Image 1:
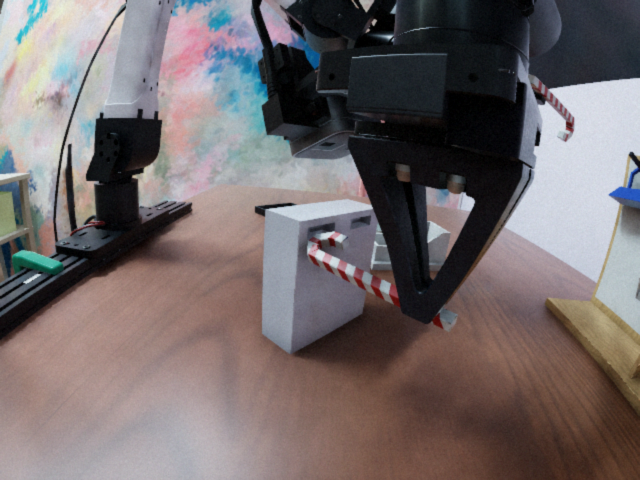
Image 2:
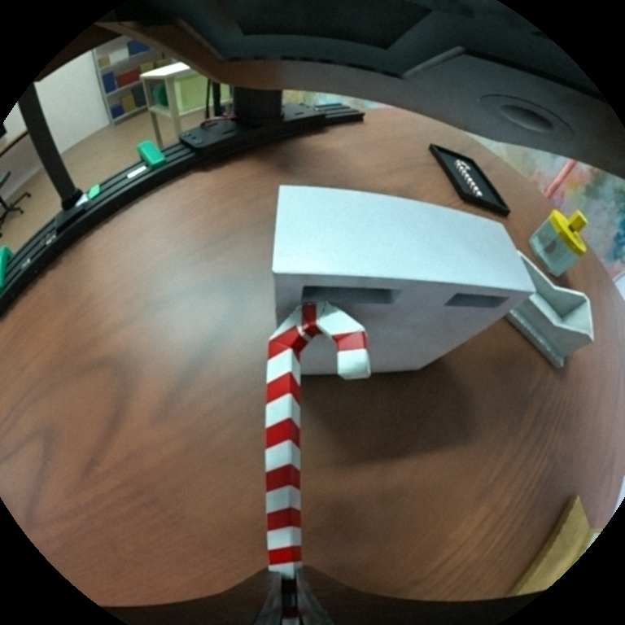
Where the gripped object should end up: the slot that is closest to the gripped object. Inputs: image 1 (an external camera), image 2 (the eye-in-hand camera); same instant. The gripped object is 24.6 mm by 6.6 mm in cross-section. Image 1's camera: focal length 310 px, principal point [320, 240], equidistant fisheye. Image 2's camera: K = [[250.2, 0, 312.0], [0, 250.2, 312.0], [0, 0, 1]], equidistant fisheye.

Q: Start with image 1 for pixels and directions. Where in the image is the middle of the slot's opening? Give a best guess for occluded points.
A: [321, 230]
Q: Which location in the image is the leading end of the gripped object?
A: [312, 241]
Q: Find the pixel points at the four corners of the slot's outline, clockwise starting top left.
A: [307, 227], [335, 222], [334, 233], [306, 240]
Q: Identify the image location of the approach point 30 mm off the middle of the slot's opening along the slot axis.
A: [360, 244]
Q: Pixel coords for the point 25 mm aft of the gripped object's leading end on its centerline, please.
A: [343, 255]
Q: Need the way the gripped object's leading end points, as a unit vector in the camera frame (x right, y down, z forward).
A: [-0.71, -0.32, 0.62]
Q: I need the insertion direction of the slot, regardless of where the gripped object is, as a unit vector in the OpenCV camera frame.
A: [-0.73, -0.28, 0.62]
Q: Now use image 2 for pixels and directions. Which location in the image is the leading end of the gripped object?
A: [316, 307]
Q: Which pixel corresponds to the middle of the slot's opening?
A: [352, 295]
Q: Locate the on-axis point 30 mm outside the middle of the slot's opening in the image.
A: [365, 417]
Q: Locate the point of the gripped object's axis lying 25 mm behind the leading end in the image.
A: [318, 403]
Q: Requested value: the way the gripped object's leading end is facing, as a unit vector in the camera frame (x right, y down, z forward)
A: [-0.01, -0.91, 0.42]
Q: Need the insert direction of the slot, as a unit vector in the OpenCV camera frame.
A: [-0.03, -0.89, 0.45]
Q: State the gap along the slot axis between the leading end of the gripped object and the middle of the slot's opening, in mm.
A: 0.9
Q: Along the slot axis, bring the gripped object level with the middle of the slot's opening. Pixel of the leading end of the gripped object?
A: [316, 304]
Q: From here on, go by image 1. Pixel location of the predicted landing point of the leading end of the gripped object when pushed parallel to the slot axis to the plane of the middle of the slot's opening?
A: [311, 241]
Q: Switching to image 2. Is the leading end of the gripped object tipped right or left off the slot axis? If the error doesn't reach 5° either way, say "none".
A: none
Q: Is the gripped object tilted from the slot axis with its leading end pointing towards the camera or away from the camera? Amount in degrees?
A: 2° towards
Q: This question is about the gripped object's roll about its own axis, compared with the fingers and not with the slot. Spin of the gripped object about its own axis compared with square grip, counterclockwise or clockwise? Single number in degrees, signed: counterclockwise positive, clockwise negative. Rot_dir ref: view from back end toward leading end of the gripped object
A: +25
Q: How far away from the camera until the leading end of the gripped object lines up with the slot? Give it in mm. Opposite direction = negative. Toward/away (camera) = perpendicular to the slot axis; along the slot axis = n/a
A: -3.2
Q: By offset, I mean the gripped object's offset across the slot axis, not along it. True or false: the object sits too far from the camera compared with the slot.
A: True
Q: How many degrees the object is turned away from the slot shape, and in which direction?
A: 25° counterclockwise
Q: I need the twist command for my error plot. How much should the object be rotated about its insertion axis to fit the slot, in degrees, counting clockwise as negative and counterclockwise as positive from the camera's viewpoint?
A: -25°
